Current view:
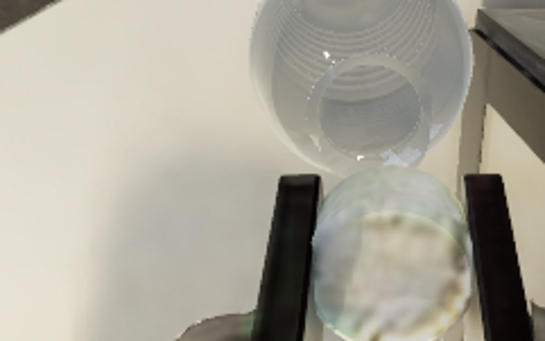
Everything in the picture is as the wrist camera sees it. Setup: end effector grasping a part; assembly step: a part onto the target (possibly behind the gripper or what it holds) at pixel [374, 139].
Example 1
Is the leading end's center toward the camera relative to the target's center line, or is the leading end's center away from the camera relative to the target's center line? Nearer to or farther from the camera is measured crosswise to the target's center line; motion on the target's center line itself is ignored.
Away

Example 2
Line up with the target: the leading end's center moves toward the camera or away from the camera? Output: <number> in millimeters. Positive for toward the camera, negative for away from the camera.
2.0

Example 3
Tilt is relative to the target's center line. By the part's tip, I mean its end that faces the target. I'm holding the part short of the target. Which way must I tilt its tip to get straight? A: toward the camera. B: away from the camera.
A

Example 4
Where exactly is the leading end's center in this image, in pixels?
(390, 237)

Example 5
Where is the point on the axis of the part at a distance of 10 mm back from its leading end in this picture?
(391, 268)

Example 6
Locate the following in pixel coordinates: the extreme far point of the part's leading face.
(401, 304)

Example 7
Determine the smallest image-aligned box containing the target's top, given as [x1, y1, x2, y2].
[319, 88, 429, 187]

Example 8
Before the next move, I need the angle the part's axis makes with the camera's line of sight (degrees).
29°

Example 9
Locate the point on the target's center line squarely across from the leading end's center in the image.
(390, 227)

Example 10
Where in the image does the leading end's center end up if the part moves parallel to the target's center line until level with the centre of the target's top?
(374, 148)
